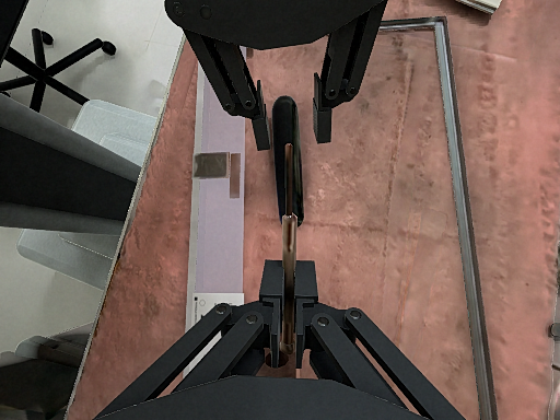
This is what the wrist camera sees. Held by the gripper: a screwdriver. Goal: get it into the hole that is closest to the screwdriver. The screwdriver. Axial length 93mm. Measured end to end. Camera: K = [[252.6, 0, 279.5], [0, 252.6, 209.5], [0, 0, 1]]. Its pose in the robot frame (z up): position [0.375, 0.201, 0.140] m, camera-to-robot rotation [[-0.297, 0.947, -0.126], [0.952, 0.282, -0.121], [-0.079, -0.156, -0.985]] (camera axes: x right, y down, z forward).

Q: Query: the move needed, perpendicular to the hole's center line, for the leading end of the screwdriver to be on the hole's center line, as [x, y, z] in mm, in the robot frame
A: [2.0, -5.6, -0.1]
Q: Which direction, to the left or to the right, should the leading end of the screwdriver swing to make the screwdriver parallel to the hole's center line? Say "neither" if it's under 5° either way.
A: neither
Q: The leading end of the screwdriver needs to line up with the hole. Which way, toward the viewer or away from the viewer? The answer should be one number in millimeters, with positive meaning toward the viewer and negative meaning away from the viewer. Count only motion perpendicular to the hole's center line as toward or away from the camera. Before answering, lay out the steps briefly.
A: Leading end at (288, 347), hole at (276, 358)
Gap along the axis ≈ 5.7 mm
Pushed straight in, it lands at (289, 358)
Its miss has a component of 1.1 px toward the viewer
Scale that way ≈ 1.49 px/mm
Offset = 1.1 / 1.49 = 0.7 mm
Answer: -0.7
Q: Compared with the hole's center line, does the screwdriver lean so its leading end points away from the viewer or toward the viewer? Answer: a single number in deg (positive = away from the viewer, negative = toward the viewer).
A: 19
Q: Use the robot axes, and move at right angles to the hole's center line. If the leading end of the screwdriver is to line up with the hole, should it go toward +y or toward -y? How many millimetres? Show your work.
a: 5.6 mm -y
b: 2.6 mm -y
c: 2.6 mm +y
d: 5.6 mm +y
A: Move to the right ≈ -5.9 mm, along [-0.37, 0.93, -0.10]
Move away from the viewer ≈ 0.7 mm, along [-0.22, -0.19, -0.96]
y: -5.9 × 0.93 + 0.7 × -0.19 = -5.6 mm
Answer: a
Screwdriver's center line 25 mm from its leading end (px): (288, 307)
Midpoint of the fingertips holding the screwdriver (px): (289, 272)
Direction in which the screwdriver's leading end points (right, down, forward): [0.01, 0.90, 0.43]
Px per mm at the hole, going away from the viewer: 1.5
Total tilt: 19°
